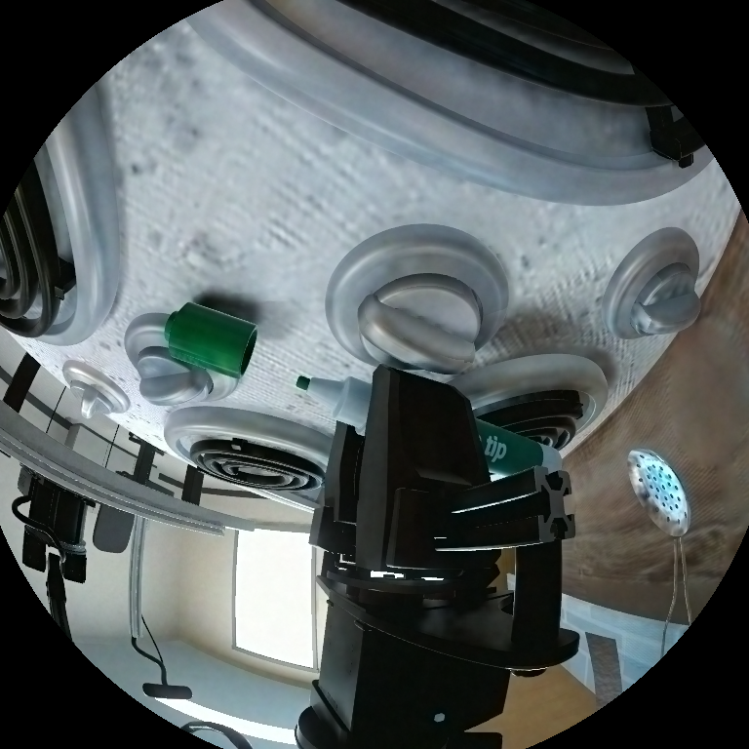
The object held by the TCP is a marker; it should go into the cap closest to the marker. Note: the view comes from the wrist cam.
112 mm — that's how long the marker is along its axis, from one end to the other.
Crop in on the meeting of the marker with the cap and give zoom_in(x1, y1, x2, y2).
zoom_in(180, 260, 370, 450)
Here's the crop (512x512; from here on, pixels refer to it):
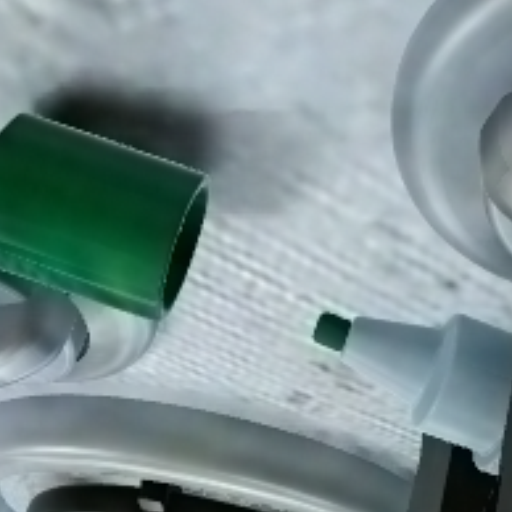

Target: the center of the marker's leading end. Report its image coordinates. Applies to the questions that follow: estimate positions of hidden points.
(316, 325)

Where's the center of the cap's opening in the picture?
(185, 248)

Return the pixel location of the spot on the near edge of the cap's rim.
(175, 243)

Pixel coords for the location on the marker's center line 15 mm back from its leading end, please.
(446, 374)

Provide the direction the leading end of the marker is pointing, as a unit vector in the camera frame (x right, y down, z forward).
[-0.90, -0.36, -0.25]

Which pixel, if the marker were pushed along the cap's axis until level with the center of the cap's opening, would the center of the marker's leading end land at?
(171, 277)

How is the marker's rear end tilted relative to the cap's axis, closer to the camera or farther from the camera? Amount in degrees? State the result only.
closer, 2.0°

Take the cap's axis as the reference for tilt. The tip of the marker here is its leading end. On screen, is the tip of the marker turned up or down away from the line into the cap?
up

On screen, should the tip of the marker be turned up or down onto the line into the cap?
down

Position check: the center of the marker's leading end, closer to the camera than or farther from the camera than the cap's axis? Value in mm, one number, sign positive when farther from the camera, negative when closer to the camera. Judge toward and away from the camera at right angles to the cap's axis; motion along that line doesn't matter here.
-3

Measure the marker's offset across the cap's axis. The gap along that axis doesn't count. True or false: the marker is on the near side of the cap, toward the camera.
True

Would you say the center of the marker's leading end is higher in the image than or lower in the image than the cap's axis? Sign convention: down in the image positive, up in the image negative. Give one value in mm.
3

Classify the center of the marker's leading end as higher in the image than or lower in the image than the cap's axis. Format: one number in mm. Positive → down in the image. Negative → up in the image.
3

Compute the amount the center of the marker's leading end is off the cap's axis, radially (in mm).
5 mm
